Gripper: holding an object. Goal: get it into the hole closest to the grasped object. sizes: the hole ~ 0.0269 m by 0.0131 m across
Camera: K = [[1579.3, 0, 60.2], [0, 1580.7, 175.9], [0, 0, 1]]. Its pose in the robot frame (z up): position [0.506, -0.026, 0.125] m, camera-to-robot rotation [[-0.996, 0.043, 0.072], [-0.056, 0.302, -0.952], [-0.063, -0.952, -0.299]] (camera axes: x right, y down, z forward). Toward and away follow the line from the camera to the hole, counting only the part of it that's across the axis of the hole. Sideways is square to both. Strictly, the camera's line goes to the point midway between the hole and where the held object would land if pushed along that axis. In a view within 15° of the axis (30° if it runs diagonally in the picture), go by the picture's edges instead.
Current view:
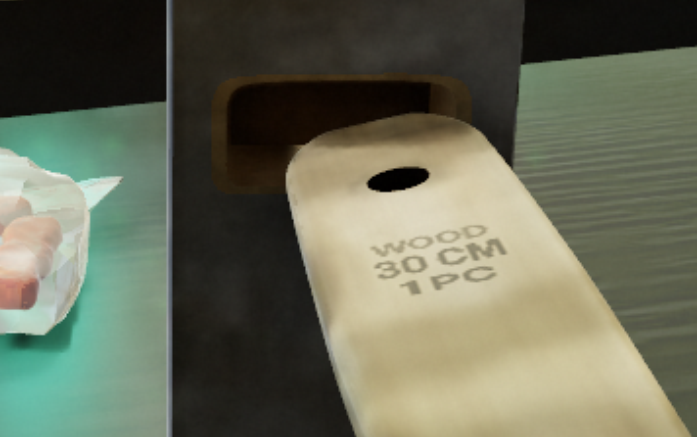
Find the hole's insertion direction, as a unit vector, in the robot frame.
[0.00, -1.00, 0.00]
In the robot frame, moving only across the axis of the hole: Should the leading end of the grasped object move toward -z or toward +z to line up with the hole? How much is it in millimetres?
+z, 1 mm
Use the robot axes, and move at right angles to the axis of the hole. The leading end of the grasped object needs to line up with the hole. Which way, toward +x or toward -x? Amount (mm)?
+x, 3 mm
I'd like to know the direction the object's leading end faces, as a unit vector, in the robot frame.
[0.02, -1.00, 0.00]
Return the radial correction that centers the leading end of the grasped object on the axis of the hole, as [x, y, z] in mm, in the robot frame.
[3.1, 0.0, 0.5]
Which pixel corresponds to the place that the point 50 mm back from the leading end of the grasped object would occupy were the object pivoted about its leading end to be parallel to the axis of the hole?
[448, 316]
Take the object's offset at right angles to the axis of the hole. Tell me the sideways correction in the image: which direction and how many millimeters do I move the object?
Left, 3 mm
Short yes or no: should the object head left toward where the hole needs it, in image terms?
Yes
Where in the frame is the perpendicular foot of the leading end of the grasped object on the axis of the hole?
[345, 146]
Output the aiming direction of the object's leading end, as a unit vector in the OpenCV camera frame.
[0.04, -0.30, 0.95]
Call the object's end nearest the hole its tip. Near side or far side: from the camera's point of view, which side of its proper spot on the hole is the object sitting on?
Far side
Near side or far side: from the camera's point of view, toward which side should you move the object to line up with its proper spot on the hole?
Near side
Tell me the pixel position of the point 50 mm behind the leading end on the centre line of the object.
[458, 313]
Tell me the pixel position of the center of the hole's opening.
[340, 134]
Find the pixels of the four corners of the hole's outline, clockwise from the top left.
[227, 81], [457, 80], [451, 186], [225, 187]
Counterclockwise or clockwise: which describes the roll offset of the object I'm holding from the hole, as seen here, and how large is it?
Counterclockwise, 13°.
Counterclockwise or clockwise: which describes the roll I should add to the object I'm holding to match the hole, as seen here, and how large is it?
Clockwise, 13°.
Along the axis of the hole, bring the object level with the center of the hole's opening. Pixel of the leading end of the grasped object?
[366, 137]
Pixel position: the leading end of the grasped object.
[371, 149]
